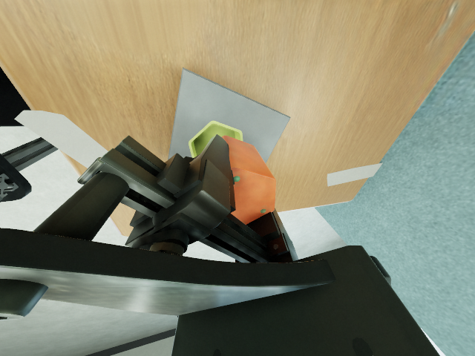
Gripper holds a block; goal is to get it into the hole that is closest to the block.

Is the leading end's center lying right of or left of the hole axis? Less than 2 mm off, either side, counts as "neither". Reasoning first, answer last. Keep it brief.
Leading end at (228, 164), hole at (217, 150)
Gap along the axis ≈ 24.2 mm
Pushed straight in, it lands at (223, 150)
Its miss has a component of 5.3 px right
Scale that way ≈ 1.19 px/mm
Offset = 5.3 / 1.19 = 4.5 mm
Answer: Right
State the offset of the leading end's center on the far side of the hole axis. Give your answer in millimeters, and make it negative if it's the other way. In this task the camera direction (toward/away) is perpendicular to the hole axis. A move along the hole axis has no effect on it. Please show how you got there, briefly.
Leading end at (228, 164), hole at (217, 150)
Gap along the axis ≈ 24.2 mm
Pushed straight in, it lands at (223, 150)
Its miss has a component of 1.4 px away from the camera
Scale that way ≈ 1.09 px/mm
Offset = 1.4 / 1.09 = 1.3 mm
Answer: 1.3
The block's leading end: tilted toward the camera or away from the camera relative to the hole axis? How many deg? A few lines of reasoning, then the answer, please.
Leading end at (228, 164)
30 mm back along its center line: (234, 192)
If it were straight, that would be at (238, 192)
The difference has a component of 1.2 px toward the camera
At about 1.32 px/mm, that's 1.2 / 1.32 = 0.9 mm
Its back end leans asin(0.9 / 30) = 2° that way, so its leading end points away from the camera
Answer: 2° away
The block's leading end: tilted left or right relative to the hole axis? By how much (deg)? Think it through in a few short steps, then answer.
Leading end at (228, 164)
30 mm back along its center line: (234, 192)
If it were straight, that would be at (238, 192)
The difference has a component of 3.9 px left
At about 1.82 px/mm, that's 3.9 / 1.82 = 2.1 mm
Its back end leans asin(2.1 / 30) = 4° that way, so its leading end points right
Answer: 4° right
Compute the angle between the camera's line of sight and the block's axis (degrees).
31
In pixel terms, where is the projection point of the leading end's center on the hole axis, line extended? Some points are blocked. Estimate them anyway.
(221, 165)
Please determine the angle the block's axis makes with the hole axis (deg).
4
